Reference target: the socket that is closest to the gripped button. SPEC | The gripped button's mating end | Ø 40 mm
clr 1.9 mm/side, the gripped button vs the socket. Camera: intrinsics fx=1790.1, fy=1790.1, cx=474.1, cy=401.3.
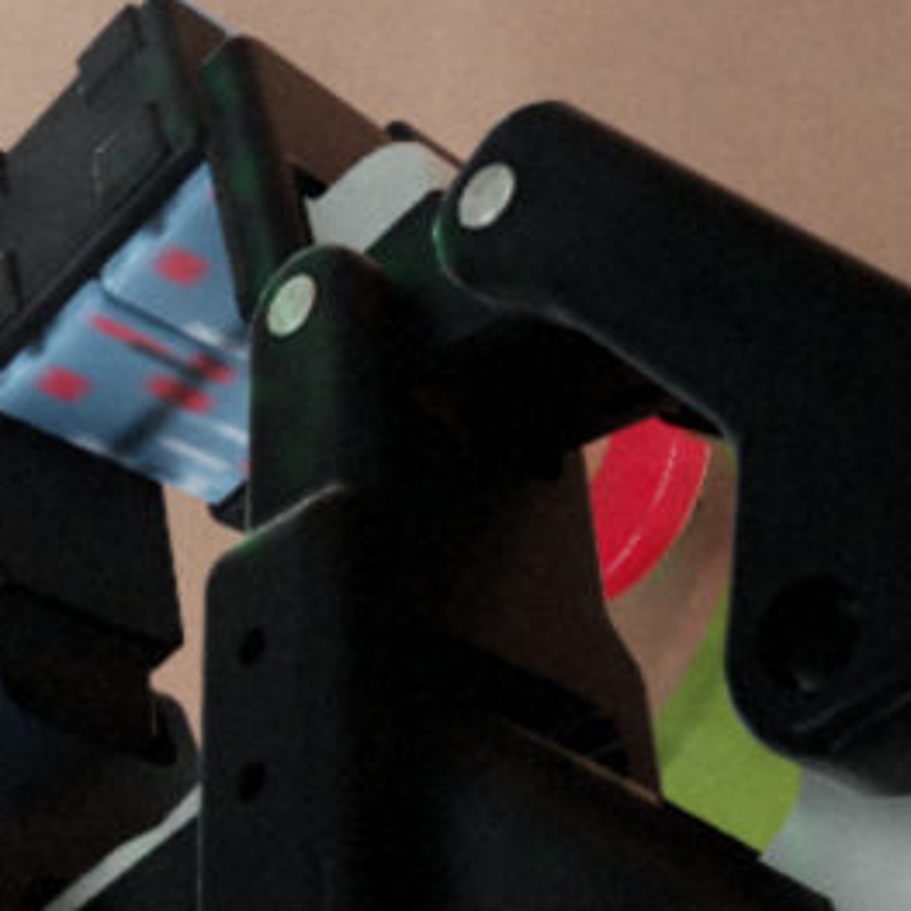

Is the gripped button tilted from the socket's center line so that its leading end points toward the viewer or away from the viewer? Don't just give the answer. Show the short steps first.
If it were straight, the gripped button would be seen about 64° from end-on
It's seen about 46° from end-on
Its tail end leans 64 - 46 = 18° toward the viewer, so its leading end points away from the viewer
Answer: away
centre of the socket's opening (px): (583, 617)
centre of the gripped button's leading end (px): (592, 472)
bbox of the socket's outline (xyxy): [476, 465, 703, 780]
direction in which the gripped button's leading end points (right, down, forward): [0.67, 0.37, 0.64]
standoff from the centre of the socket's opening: 9.4 mm
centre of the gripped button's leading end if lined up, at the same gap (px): (525, 582)
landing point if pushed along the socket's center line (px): (649, 509)
